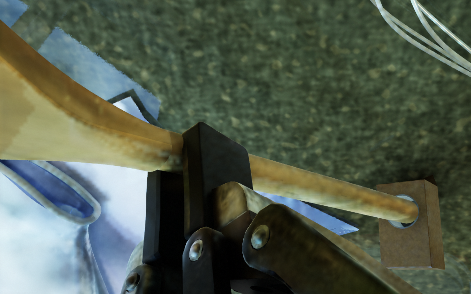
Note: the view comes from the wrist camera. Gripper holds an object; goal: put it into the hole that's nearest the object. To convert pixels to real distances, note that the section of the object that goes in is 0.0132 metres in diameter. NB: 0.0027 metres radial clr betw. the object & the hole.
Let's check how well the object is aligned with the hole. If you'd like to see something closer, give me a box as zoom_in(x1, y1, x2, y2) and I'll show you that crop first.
zoom_in(350, 160, 470, 280)
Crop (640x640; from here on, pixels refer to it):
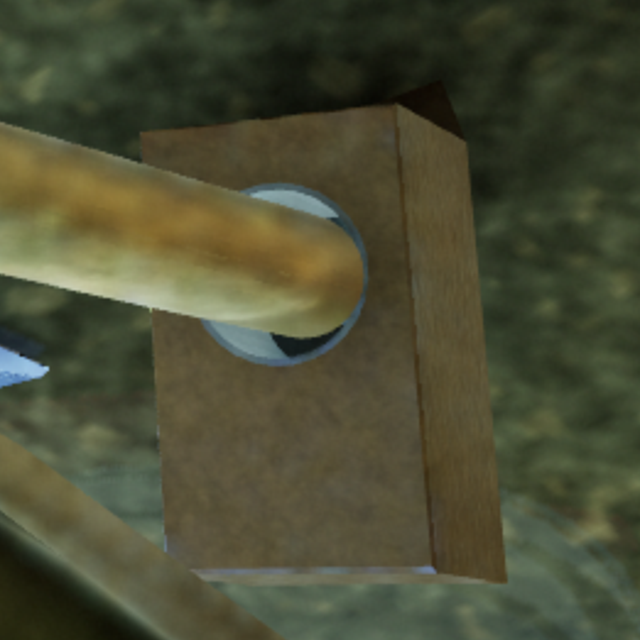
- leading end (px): (307, 277)
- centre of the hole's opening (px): (276, 273)
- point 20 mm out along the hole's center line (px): (207, 248)
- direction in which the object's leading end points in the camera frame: [0.64, 0.21, 0.74]
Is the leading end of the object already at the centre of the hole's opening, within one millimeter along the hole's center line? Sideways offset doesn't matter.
no
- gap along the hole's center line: 11.2 mm
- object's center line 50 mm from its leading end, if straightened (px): (113, 205)
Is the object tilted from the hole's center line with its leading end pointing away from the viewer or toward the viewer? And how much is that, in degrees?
toward, 1 degree
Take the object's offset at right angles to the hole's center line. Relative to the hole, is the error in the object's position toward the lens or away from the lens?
Toward the lens
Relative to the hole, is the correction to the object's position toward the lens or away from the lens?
Away from the lens
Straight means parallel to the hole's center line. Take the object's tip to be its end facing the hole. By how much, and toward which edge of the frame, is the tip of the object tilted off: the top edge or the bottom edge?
2° toward the top edge
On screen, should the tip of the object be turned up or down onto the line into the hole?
down
